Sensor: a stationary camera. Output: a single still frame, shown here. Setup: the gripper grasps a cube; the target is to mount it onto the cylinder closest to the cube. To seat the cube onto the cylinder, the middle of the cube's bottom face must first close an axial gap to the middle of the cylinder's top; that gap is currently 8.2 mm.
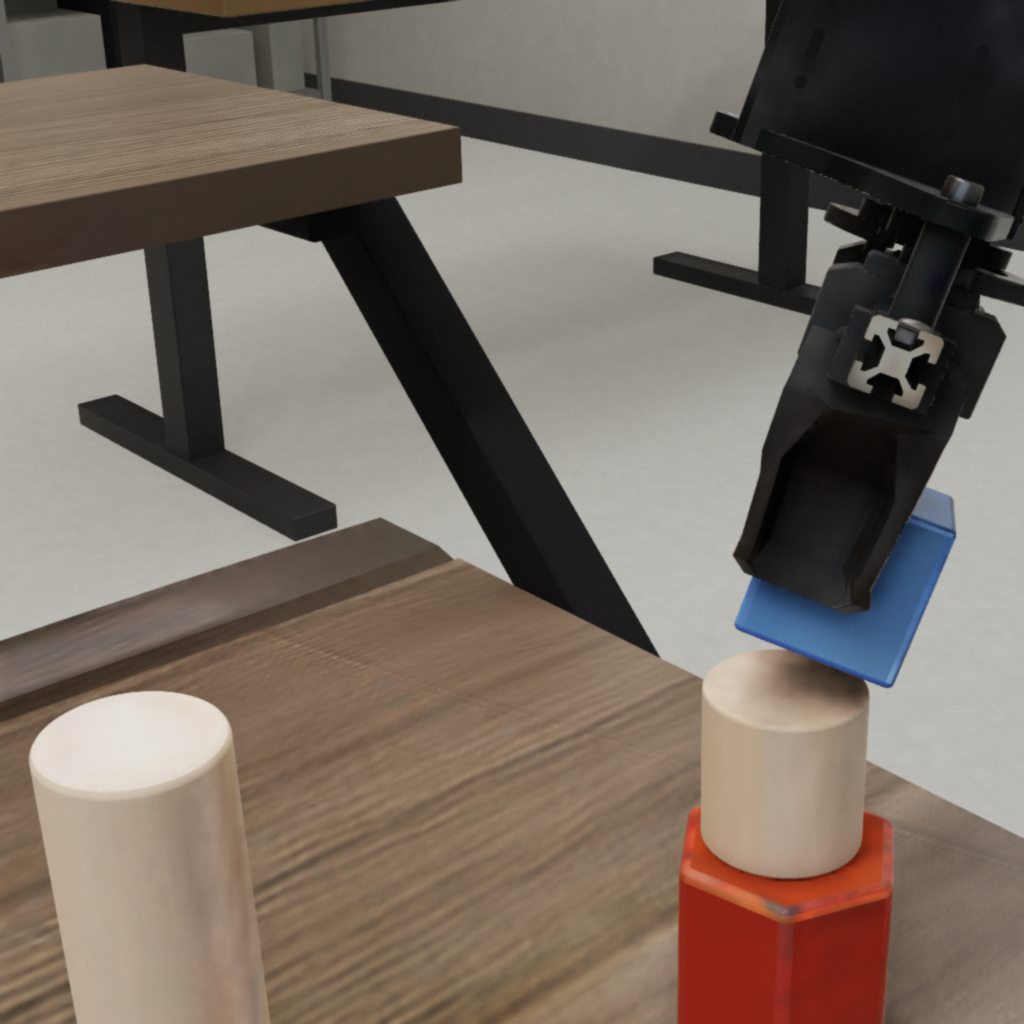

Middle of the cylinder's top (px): [785, 686]
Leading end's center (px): [816, 635]
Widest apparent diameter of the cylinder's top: 167 px
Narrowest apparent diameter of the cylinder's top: 80 px
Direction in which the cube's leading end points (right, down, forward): [-0.31, 0.91, 0.28]
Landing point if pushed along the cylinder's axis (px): [814, 677]

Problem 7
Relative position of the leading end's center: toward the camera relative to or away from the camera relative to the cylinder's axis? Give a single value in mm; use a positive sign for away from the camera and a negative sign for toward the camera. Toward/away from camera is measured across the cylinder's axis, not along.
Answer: +3.9

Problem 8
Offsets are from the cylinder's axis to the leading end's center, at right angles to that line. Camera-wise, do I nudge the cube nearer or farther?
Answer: nearer

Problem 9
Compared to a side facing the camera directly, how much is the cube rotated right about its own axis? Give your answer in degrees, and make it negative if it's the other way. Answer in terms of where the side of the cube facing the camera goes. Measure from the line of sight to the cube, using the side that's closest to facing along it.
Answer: +2.8

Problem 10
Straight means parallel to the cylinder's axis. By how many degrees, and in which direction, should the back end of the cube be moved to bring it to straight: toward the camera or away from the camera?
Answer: 9.8°, toward the camera

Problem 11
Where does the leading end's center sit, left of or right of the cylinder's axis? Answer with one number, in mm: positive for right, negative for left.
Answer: +5.0

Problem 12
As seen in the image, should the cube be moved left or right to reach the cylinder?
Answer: Left
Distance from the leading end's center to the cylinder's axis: 6.3 mm
